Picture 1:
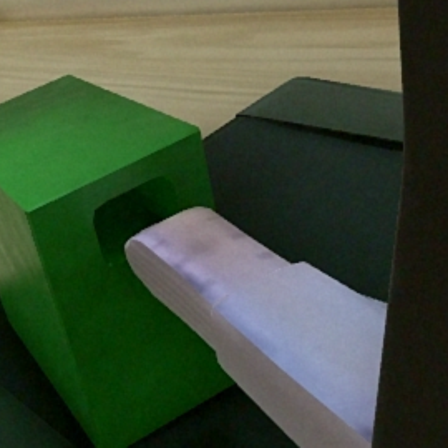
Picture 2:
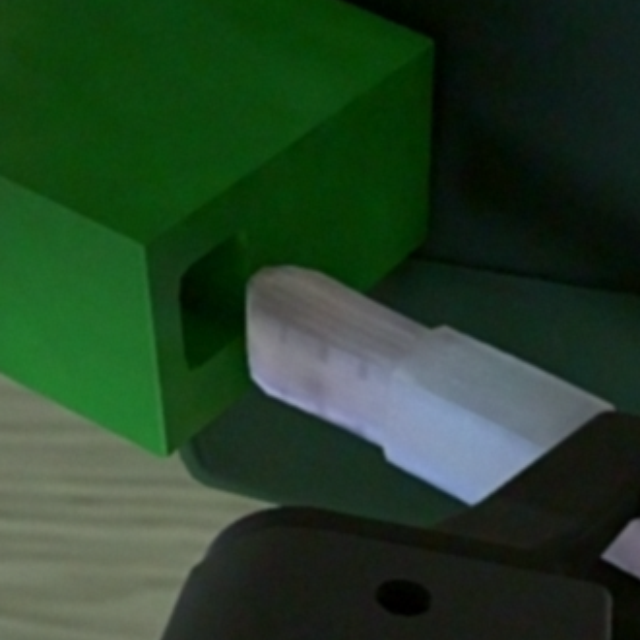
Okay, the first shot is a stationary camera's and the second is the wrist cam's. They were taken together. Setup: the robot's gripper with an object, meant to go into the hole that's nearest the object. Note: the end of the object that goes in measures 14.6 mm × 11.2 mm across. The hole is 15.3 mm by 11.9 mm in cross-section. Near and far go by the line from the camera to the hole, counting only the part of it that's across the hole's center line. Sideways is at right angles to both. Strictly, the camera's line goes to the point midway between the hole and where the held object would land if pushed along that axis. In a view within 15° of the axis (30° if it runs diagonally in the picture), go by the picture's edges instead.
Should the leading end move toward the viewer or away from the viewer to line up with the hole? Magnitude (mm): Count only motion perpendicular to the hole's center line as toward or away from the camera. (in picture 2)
0.0 mm

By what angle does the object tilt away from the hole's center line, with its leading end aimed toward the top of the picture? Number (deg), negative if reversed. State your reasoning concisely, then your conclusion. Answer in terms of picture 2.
Leading end at x=257, y=315
30 mm back along its center line: x=482, y=425
If it were straight, that would be at x=479, y=423
The difference has a component of 0.4 px toward the bottom of the picture
At about 9.08 px/mm, that's 0.4 / 9.08 = 0.0 mm
Its tail end leans asin(0.0 / 30) = 0° that way
Final answer: 0

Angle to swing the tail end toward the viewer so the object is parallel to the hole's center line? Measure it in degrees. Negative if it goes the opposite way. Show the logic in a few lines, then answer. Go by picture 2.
If it were straight, the object would be seen about 60° from end-on
It's seen about 63° from end-on
Its tail end leans 63 - 60 = 3° away from the viewer, so its leading end points toward the viewer
Final answer: 3

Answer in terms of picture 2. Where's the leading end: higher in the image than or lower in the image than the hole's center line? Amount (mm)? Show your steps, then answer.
Leading end at x=257, y=315, hole at x=216, y=301
Gap along the axis ≈ 5.4 mm
Pushed straight in, it lands at x=219, y=296
Its miss has a component of 5.2 px toward the top of the picture
Scale that way ≈ 8.71 px/mm
Offset = 5.2 / 8.71 = 0.6 mm
Final answer: 0.6 mm higher

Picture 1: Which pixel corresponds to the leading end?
x=161, y=236

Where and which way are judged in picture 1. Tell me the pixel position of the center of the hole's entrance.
x=138, y=220

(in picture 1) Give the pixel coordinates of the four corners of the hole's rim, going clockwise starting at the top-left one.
x=89, y=209, x=170, y=169, x=183, y=230, x=106, y=270

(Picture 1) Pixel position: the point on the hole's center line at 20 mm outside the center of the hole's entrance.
x=225, y=282

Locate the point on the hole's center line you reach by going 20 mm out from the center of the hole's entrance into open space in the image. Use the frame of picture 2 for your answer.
x=360, y=371

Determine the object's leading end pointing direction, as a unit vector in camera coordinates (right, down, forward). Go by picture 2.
[-0.89, -0.42, 0.19]

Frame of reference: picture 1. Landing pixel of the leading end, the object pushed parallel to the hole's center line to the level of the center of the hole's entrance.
x=140, y=221

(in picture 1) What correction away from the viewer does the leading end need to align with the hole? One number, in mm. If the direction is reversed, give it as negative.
-0.6
